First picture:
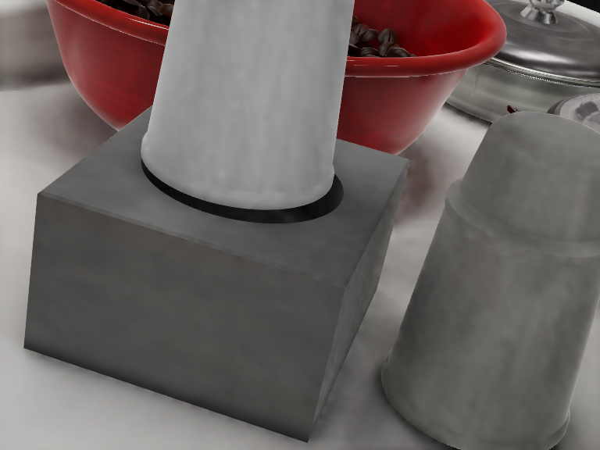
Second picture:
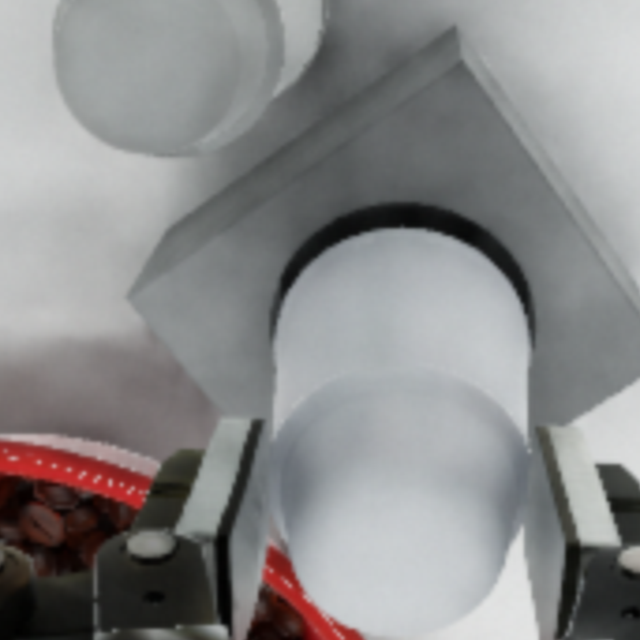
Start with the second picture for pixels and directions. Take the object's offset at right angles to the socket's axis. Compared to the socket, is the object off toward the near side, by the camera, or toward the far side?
Toward the far side, 2.9 mm.
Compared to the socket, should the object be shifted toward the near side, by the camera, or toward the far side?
Toward the near side, 2.9 mm.
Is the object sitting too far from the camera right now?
Yes
